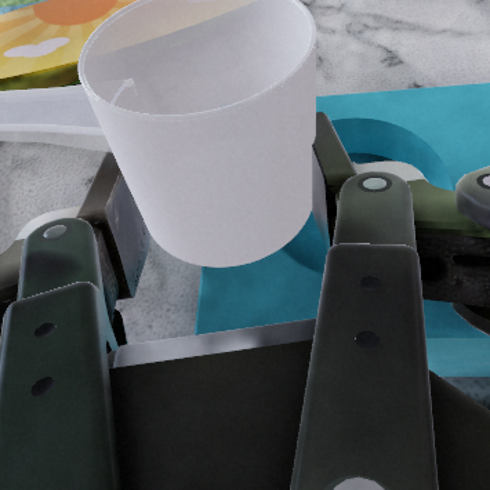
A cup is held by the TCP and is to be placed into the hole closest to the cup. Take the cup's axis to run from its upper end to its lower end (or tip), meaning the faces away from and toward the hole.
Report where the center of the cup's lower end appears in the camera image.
(229, 196)
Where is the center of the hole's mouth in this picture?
(353, 190)
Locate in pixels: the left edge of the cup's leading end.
(144, 209)
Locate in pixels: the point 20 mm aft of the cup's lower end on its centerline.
(217, 141)
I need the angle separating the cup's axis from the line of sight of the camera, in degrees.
41
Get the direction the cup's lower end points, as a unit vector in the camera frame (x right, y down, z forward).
[0.12, 0.69, 0.71]
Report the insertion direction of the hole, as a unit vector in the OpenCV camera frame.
[0.18, 0.57, 0.80]
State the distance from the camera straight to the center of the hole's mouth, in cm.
14.2 cm
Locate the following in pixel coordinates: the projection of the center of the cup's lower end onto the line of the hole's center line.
(352, 176)
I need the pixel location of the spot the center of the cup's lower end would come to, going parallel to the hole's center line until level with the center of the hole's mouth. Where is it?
(234, 208)
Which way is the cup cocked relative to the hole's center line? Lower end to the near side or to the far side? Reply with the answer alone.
Near side
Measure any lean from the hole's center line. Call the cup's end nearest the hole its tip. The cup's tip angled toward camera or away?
toward
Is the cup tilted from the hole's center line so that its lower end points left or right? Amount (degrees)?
5° left
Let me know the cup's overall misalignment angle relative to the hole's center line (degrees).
9
